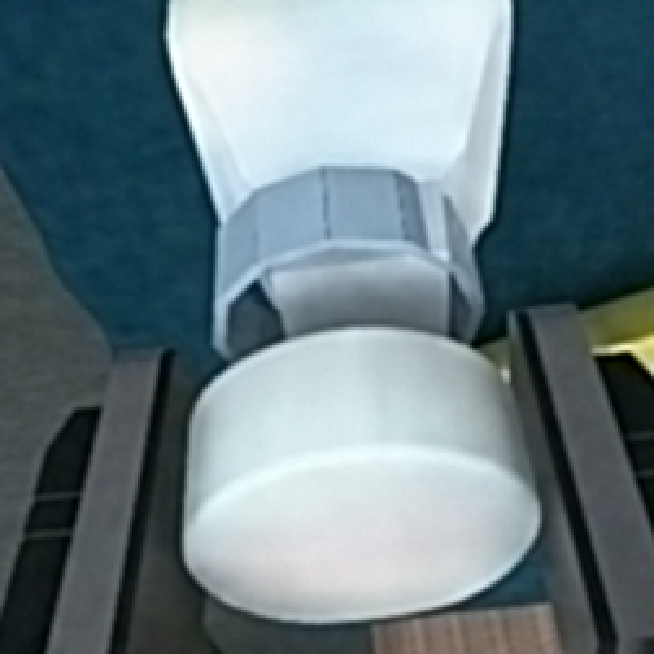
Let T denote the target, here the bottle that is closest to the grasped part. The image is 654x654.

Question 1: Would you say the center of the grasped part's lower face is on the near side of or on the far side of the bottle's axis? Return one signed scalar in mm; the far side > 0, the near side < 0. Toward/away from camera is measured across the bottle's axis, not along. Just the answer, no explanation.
2.1
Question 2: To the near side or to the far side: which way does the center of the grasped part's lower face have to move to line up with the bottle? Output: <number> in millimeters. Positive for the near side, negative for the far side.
2.1
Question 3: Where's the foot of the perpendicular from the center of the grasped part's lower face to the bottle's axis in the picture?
x=358, y=419
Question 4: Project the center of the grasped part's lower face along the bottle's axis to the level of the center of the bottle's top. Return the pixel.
x=347, y=336
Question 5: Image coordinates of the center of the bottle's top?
x=350, y=326
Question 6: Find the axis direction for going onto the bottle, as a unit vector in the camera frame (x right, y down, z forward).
[-0.08, -0.74, 0.67]
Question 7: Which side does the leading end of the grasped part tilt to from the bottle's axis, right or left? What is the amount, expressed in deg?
Right, 0.5°
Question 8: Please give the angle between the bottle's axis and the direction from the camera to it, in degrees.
54.5°
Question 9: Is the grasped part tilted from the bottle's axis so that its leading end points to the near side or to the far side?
Far side
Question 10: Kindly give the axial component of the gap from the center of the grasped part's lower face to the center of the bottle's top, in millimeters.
12.3 mm
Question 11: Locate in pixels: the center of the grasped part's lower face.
x=354, y=429
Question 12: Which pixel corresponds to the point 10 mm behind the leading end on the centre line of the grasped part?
x=360, y=514
